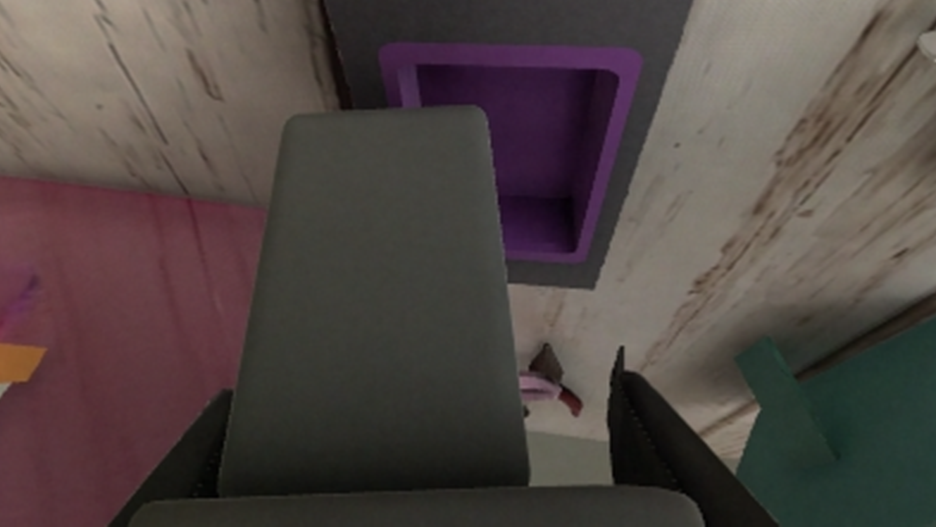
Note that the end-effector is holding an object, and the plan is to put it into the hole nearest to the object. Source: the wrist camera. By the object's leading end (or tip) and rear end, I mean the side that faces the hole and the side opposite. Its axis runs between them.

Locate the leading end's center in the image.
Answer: [400, 200]

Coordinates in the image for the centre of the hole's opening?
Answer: [502, 176]

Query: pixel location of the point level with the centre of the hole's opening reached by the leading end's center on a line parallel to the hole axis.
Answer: [404, 171]

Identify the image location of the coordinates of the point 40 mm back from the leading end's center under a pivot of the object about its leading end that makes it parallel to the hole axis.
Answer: [366, 428]

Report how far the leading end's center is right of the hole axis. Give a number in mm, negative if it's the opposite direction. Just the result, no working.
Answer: -22

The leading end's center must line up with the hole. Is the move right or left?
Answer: right

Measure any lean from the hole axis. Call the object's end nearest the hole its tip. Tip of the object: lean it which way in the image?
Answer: Right

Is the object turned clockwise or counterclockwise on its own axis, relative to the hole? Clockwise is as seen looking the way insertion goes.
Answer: clockwise

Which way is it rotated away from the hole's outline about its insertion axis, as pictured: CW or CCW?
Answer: CW

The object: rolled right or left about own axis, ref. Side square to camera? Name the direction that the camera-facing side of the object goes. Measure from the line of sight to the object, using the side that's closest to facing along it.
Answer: left
